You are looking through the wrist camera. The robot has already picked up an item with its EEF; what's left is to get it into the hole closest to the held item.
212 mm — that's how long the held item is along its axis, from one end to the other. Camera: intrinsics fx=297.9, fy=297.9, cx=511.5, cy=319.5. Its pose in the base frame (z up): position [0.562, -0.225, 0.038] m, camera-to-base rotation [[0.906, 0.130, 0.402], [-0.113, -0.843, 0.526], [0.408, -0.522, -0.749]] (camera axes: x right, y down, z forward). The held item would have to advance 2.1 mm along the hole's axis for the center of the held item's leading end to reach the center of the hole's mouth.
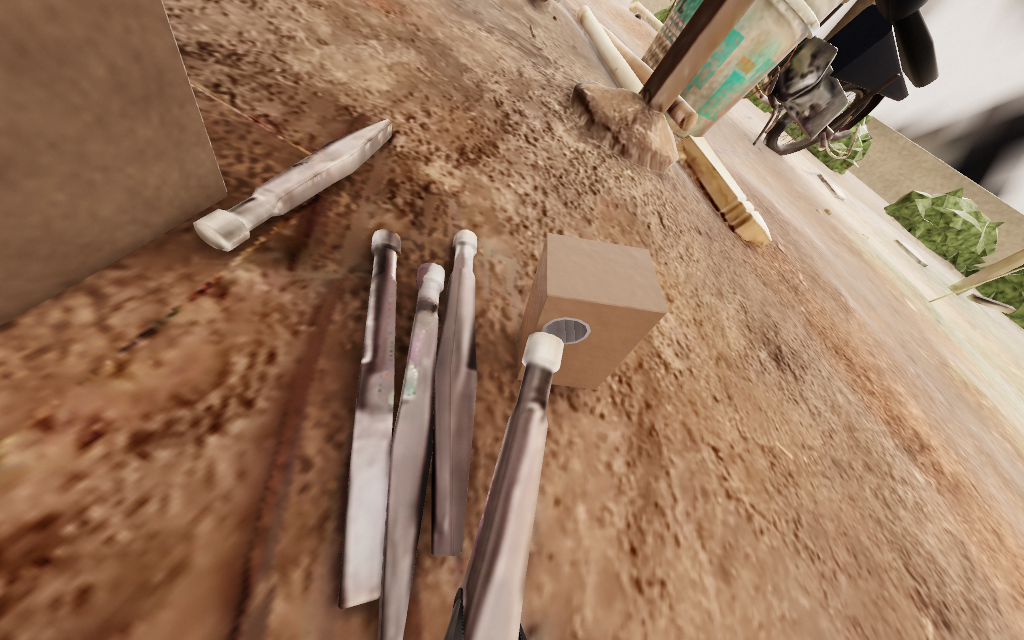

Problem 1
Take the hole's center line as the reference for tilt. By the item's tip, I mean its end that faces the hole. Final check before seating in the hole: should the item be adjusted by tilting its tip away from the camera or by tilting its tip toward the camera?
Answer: It should be adjusted by tilting its tip 3° away from the camera.

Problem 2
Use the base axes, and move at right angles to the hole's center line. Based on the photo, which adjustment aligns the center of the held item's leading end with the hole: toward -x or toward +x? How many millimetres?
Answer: +x, 7 mm

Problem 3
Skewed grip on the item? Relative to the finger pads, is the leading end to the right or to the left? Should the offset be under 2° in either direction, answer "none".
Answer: left

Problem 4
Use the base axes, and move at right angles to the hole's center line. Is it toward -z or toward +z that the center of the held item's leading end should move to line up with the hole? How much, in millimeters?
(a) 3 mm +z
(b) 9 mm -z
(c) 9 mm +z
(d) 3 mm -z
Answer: c

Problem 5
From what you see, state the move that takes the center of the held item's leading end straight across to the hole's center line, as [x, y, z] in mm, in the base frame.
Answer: [7.0, -1.4, 9.3]

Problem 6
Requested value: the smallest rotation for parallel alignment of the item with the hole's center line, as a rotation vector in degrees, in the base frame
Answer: [-8, 2, 8]

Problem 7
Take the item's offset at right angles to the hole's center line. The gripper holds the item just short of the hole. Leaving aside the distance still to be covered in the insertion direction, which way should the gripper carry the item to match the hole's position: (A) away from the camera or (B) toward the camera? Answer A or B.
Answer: B

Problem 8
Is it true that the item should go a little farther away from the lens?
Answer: No

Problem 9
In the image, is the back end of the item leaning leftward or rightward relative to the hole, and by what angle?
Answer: Leftward, 11°

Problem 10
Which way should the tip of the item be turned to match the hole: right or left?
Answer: Left

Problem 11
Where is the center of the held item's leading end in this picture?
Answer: (546, 339)

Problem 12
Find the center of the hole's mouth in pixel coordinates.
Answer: (565, 331)

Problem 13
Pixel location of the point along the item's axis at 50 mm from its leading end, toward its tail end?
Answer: (526, 428)

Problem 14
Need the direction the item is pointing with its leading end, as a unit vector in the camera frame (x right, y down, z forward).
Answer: [0.25, -0.82, 0.52]

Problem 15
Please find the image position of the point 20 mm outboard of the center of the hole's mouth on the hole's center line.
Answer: (567, 363)

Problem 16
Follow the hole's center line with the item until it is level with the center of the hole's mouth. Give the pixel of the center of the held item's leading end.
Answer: (546, 336)

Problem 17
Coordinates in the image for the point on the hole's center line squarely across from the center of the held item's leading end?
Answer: (565, 334)

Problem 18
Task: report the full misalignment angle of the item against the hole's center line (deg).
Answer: 11°
